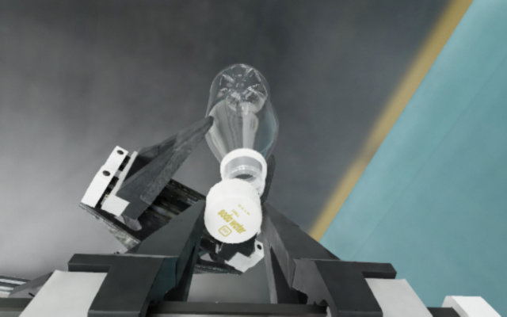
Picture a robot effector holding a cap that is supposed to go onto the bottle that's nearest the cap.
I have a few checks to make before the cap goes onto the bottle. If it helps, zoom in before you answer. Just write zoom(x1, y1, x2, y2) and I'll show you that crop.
zoom(190, 150, 290, 250)
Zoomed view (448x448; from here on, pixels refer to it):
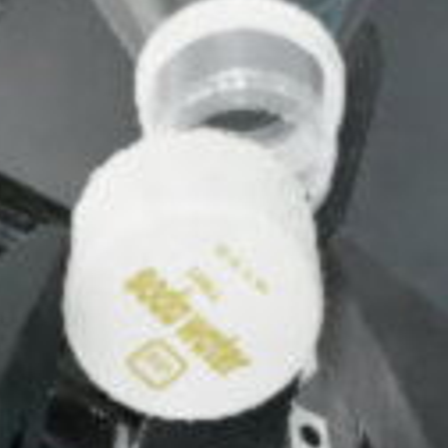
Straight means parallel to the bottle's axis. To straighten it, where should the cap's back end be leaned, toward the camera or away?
It should be leaned away from the camera.
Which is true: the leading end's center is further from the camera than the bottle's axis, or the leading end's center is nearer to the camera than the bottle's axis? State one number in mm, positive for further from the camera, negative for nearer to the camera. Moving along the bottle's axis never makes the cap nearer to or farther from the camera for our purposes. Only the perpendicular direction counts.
-3
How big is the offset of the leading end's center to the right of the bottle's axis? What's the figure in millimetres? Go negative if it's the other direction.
-7
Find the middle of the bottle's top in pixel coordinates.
(244, 173)
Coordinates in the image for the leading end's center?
(194, 235)
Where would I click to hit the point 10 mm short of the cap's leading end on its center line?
(194, 278)
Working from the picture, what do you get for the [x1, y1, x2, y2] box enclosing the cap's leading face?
[71, 126, 314, 336]
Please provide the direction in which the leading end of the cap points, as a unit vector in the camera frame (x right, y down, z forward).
[-0.07, -0.38, 0.92]
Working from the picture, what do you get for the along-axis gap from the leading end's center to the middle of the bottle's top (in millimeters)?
17
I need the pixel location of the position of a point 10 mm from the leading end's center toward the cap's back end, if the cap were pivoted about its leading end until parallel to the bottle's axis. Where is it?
(193, 289)
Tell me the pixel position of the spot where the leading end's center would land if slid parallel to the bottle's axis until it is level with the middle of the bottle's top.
(194, 154)
